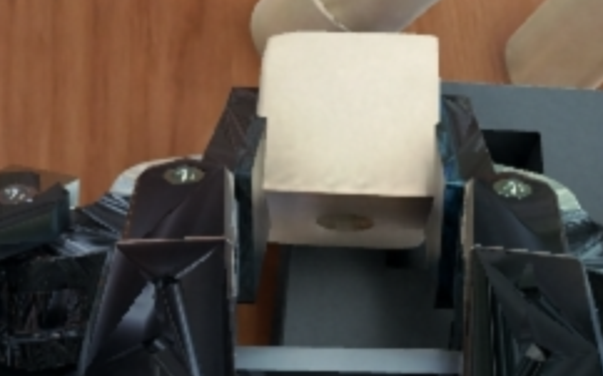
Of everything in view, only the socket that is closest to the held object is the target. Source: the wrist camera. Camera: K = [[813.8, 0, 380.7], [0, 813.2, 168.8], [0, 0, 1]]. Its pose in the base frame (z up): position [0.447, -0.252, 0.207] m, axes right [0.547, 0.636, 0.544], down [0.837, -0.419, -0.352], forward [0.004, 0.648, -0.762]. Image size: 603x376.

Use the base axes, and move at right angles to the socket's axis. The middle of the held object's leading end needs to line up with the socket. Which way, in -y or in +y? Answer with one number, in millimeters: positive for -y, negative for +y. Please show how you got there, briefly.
Move right ≈ 23.8 mm, along [0.70, 0.52, 0.49]
Move away from the camera ≈ 2.0 mm, along [-0.61, 0.79, 0.04]
y: 23.8 × 0.52 + 2.0 × 0.79 = 14.0 mm
Answer: -14.0
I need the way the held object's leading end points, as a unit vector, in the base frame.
[0.27, 0.41, -0.87]
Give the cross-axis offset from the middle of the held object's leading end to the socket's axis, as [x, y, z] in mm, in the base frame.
[15.4, 14.0, 11.8]
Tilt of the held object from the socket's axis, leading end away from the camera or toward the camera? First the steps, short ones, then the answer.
If it were straight, the held object would be seen about 28° from end-on
It's seen about 21° from end-on
Its back end leans 28 - 21 = 7° toward the camera, so its leading end points away from the camera
Answer: away
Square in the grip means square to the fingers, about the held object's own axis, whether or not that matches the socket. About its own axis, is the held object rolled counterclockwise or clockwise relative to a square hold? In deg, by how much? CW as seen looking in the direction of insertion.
clockwise, 1°
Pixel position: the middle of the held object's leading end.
(346, 174)
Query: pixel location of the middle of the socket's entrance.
(466, 196)
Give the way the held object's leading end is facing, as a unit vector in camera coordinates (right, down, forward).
[-0.06, 0.36, 0.93]
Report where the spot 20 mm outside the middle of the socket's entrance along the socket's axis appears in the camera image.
(484, 145)
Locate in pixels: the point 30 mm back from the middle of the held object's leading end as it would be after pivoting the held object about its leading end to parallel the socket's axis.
(350, 87)
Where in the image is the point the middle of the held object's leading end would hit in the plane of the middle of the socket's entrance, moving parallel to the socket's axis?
(345, 181)
